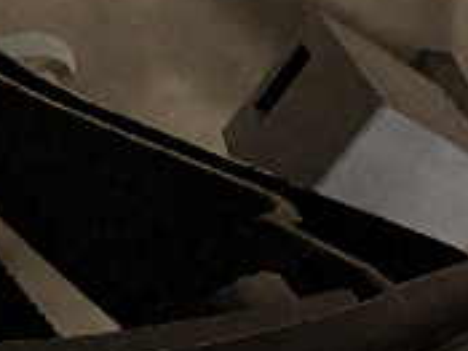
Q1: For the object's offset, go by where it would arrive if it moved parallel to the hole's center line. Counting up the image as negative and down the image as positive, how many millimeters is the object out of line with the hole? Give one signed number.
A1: +14.8 mm

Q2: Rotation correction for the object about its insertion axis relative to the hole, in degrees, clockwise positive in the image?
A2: -15

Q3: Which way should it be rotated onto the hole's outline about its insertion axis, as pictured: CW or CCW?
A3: CCW

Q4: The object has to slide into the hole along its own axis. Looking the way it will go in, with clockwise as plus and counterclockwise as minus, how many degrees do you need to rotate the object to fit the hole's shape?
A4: -15°

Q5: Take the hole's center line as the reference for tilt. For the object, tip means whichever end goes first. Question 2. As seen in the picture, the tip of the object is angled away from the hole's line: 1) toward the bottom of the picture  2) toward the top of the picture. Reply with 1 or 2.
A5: 2

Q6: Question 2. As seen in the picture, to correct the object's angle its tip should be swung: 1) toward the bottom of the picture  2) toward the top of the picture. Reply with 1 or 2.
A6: 1

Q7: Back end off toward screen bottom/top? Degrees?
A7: Toward screen bottom, 10°

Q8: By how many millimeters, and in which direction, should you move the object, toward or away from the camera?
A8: 3.7 mm away from the camera

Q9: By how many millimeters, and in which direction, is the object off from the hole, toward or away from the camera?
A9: 3.7 mm toward the camera

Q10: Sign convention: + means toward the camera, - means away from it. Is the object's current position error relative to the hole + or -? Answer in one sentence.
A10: The error is +.

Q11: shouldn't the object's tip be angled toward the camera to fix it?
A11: yes
